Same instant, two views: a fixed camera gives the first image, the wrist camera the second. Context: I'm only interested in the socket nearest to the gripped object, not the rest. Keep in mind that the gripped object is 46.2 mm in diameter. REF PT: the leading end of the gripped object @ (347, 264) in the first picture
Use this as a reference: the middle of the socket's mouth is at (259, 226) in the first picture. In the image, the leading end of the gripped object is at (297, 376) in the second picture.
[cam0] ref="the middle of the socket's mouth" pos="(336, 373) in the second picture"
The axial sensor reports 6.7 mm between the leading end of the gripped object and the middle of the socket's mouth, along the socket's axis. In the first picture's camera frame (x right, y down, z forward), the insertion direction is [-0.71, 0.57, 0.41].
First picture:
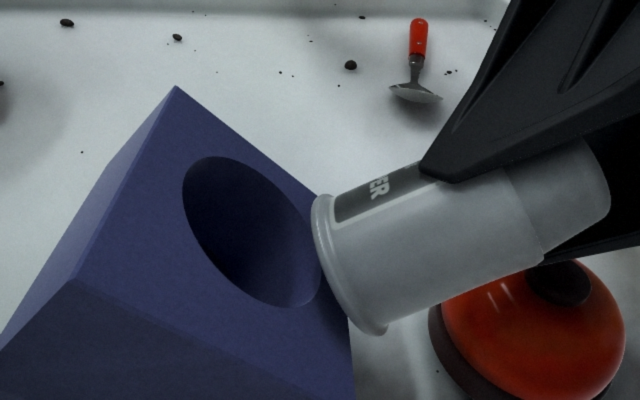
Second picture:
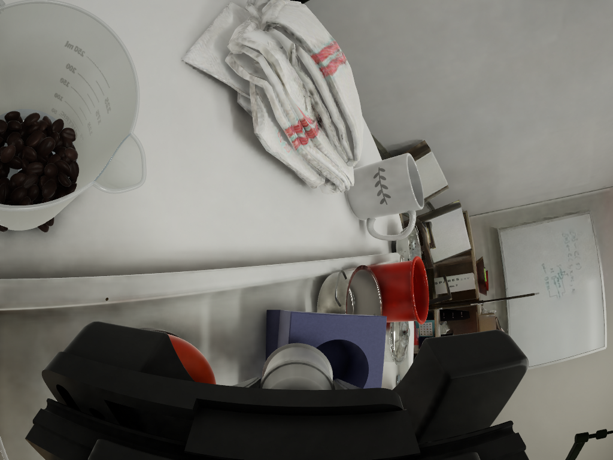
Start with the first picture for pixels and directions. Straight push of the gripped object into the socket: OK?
Not yet. Swing the gripped object's rear end 12 degrees up in the image and 7 degrees closer to the camera, pivoting on its leading end. Move the gripped object 24.6 mm up in the image and 17.4 mm closer to the camera. Then guide it straight in.
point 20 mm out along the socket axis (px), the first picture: (308, 185)
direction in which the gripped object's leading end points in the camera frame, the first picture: [-0.86, 0.42, 0.30]
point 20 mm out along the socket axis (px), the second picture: (347, 379)
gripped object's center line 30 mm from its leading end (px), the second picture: (297, 387)
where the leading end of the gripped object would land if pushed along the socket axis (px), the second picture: (295, 374)
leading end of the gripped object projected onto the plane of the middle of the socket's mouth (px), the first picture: (332, 275)
